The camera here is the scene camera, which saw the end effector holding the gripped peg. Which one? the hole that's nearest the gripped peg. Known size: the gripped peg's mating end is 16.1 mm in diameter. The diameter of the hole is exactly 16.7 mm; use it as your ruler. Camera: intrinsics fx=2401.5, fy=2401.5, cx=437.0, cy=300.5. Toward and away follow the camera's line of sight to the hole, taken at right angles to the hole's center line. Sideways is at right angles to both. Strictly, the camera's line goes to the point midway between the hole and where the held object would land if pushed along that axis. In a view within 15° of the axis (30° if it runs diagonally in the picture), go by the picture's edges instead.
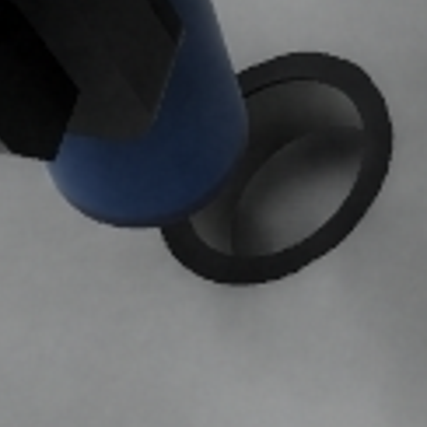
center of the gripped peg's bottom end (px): (147, 138)
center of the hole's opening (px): (272, 165)
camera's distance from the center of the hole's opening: 19.7 cm
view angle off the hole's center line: 42°
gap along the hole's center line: 12 mm
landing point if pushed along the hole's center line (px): (224, 213)

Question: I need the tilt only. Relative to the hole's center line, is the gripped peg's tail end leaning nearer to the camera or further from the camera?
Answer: nearer

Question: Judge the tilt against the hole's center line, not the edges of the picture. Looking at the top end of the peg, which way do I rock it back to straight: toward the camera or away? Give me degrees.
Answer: Away from the camera, 17°

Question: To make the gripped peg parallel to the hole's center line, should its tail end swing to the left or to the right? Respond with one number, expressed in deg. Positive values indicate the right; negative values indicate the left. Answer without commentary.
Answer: -12

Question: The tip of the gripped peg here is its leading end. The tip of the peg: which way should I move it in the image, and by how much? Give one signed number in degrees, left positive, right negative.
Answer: -12°

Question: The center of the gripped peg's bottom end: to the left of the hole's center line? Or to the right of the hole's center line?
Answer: left

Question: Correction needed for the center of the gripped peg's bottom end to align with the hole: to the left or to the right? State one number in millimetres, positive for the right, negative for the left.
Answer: 5
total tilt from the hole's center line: 21°
